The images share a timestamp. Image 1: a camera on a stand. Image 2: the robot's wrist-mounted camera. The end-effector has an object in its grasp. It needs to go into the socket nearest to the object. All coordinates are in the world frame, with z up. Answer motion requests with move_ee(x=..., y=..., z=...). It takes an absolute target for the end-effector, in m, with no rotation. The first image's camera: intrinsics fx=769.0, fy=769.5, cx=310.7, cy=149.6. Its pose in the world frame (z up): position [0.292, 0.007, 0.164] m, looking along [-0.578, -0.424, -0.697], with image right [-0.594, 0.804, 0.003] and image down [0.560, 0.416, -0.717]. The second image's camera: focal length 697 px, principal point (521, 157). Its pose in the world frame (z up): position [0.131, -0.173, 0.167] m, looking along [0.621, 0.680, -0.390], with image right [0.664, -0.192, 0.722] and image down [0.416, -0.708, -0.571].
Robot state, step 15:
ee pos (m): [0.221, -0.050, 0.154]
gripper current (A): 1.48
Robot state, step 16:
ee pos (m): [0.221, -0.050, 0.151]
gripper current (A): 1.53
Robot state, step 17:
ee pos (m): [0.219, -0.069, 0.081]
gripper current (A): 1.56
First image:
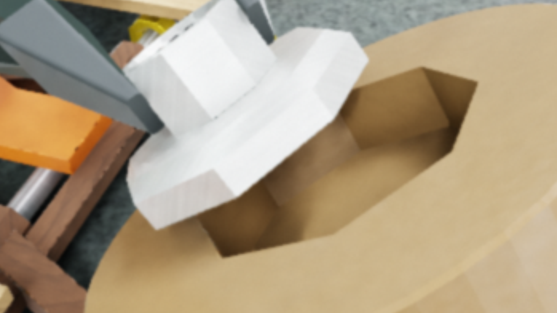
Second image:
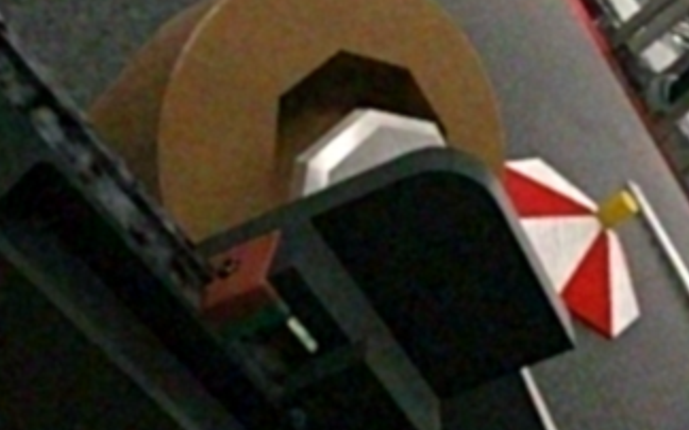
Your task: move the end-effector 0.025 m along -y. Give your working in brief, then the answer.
Now at [0.219, -0.069, 0.081]
Move by [0.000, -0.025, 0.000]
x: 0.219 + 0.000 = 0.219
y: -0.069 - 0.025 = -0.094
z: 0.081 + 0.000 = 0.081
Answer: move_ee(x=0.219, y=-0.094, z=0.081)

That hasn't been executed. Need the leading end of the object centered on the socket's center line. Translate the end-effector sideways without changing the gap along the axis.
move_ee(x=0.216, y=-0.058, z=0.089)

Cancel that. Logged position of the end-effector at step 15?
[0.221, -0.050, 0.154]
